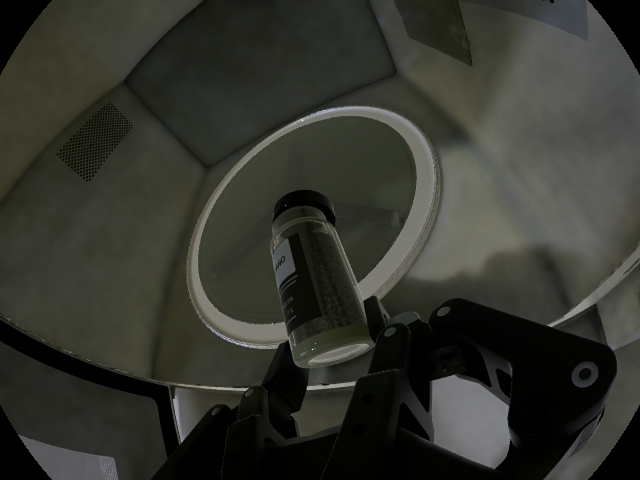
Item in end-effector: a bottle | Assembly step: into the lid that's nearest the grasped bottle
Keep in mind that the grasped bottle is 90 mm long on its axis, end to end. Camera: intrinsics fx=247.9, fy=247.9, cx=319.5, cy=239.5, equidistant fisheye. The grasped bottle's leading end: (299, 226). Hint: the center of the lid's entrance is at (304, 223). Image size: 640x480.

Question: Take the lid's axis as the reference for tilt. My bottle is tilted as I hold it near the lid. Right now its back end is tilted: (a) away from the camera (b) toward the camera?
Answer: b

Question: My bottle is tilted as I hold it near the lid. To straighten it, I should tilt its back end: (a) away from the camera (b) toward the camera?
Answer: a

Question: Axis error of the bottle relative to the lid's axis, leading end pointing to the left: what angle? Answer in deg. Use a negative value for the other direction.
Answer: +11

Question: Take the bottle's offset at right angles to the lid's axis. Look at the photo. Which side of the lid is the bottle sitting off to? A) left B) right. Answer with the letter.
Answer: A

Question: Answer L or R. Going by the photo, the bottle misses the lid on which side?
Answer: L

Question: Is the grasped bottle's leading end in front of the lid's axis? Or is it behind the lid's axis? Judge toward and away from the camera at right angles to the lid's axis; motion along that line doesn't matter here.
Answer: in front

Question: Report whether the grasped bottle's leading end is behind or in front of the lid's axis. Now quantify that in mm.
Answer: 3.5 mm in front
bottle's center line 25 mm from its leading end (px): (307, 255)
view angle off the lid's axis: 47°
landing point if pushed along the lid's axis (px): (299, 220)
